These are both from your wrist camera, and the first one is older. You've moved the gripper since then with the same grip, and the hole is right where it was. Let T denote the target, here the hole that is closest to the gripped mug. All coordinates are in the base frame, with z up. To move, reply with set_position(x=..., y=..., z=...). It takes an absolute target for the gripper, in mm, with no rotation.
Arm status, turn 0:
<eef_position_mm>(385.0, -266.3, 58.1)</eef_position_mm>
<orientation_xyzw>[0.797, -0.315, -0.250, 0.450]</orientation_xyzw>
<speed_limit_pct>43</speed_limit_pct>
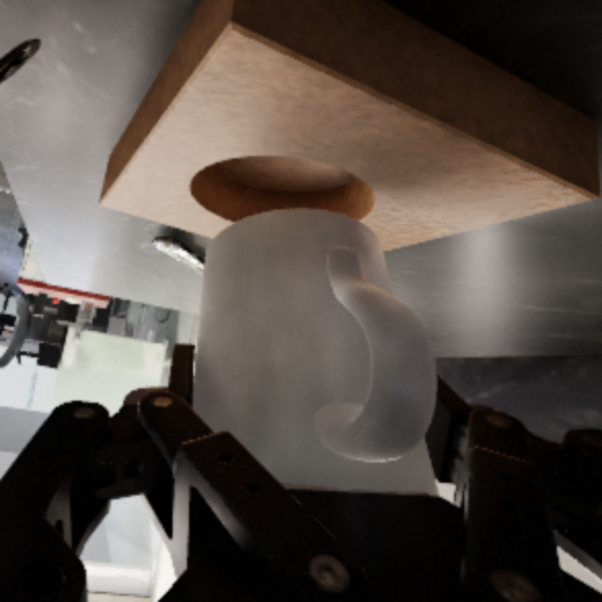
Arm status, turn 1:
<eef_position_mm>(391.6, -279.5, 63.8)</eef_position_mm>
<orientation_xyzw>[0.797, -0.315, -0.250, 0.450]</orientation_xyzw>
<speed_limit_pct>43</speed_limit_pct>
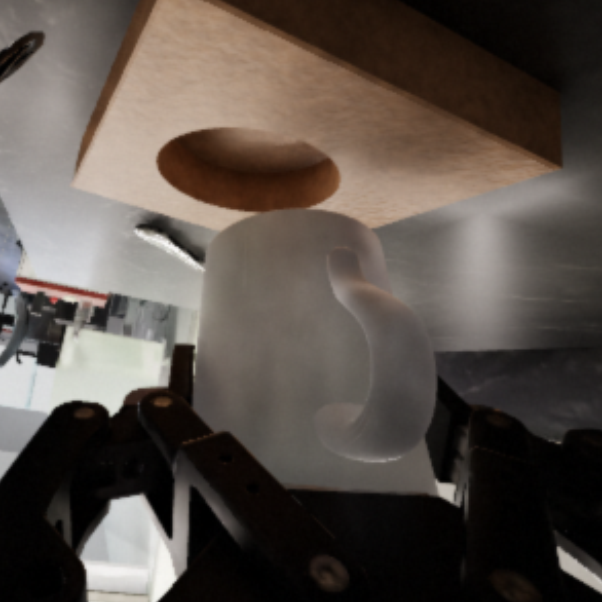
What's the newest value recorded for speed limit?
43%

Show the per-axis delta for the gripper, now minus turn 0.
(6.6, -13.2, 5.7)
